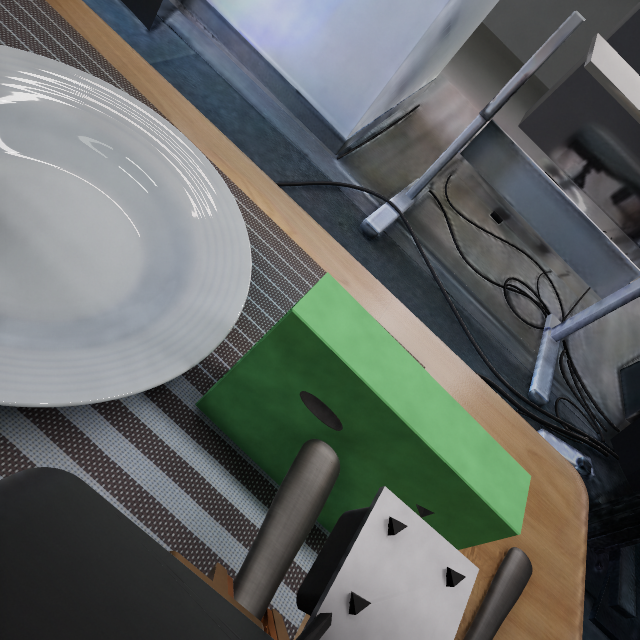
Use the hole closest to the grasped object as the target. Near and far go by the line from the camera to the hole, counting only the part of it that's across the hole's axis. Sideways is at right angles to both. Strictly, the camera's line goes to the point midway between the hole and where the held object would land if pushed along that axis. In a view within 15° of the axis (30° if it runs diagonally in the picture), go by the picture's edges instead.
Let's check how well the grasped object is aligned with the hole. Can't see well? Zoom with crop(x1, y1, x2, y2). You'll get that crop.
crop(110, 340, 400, 630)
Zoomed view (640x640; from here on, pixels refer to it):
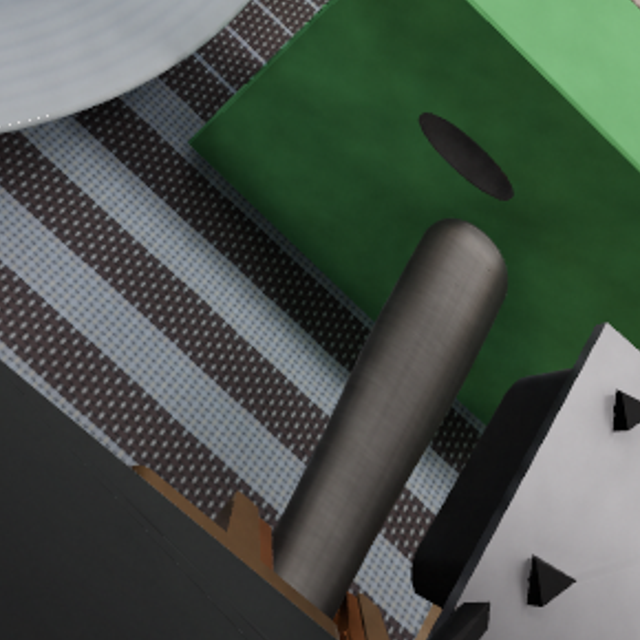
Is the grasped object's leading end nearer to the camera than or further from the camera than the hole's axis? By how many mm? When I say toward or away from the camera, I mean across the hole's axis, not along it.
3 mm further
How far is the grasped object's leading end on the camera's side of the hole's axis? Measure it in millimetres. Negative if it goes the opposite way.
-3
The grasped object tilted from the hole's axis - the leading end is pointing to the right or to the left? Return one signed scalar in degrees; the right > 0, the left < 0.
-3
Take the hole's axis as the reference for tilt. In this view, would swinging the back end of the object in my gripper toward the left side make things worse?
No
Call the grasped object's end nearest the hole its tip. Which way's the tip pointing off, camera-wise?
Away from the camera.
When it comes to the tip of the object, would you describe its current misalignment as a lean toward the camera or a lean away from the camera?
Away
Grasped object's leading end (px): (481, 234)
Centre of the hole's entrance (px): (465, 156)
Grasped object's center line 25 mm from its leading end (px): (427, 335)
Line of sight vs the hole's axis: 51°
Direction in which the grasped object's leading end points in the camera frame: [0.39, -0.51, 0.77]
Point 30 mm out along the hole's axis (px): (391, 265)
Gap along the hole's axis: 11 mm
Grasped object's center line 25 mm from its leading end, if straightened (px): (420, 333)
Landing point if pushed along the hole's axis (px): (505, 195)
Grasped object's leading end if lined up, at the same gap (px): (440, 194)
